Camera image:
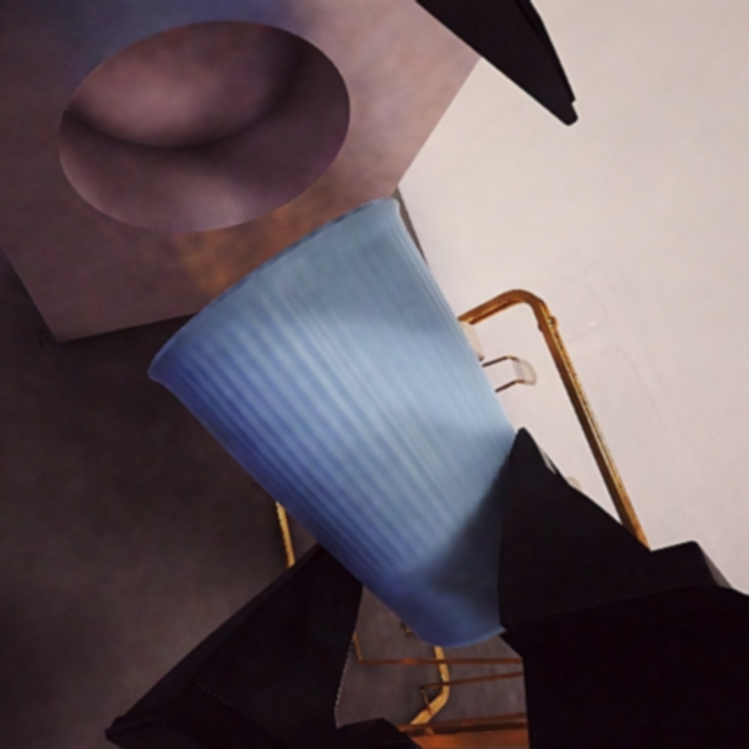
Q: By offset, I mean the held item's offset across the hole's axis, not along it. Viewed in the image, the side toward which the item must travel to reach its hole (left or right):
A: Left
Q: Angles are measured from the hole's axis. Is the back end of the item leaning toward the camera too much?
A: No
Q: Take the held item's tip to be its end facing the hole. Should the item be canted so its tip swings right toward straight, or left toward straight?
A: Right
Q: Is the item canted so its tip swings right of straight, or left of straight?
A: Left
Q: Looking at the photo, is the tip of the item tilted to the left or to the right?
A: To the left.
